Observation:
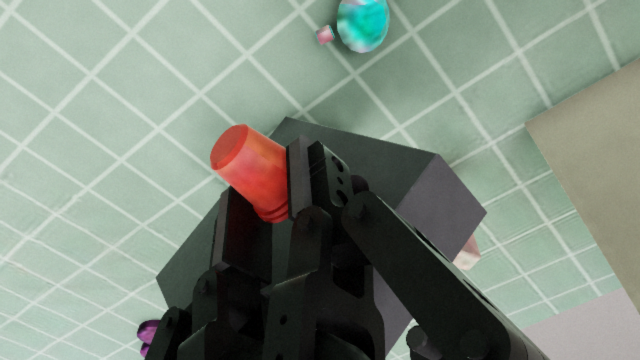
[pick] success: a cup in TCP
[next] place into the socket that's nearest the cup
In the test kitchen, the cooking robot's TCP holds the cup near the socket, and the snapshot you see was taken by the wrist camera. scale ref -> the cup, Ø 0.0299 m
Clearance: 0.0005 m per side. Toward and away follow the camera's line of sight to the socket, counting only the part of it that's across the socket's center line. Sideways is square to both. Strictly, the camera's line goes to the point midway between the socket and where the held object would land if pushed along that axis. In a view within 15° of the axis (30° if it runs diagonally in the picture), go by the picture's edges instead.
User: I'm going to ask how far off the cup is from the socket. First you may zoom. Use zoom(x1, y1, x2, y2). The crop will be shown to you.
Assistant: zoom(190, 100, 450, 360)
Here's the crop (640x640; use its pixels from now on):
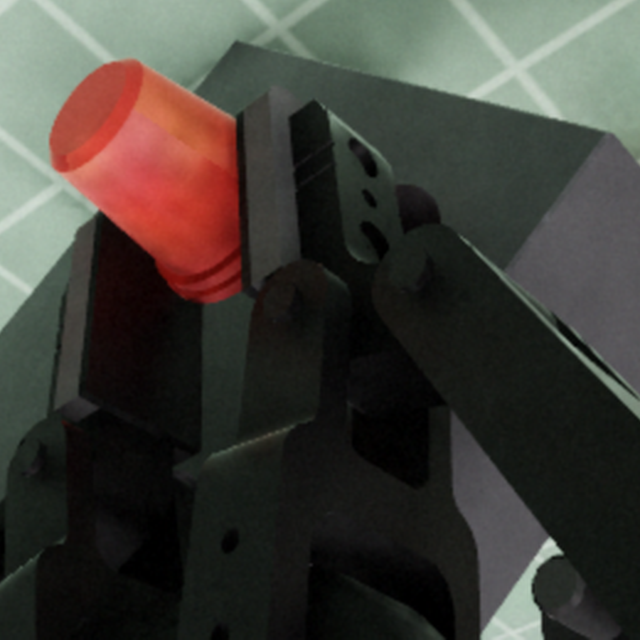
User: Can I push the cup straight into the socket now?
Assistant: No. Tilt the cup's tail end 3.5° toward the top of the picture and 4.1° to the far side, pivoting on its leading end. Shift the cup 0.0085 m toward the top of the picture and 0.0020 m to the near side. Then slide it straight in.
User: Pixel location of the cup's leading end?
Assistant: [238, 218]
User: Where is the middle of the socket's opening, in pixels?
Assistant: [364, 259]
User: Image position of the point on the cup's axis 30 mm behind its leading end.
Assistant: [94, 113]
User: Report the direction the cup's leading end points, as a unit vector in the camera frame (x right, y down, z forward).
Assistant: [0.64, 0.51, 0.57]
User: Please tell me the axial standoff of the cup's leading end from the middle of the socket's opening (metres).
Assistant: 0.0218 m
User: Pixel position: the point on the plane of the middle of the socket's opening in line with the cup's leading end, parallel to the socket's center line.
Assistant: [325, 293]
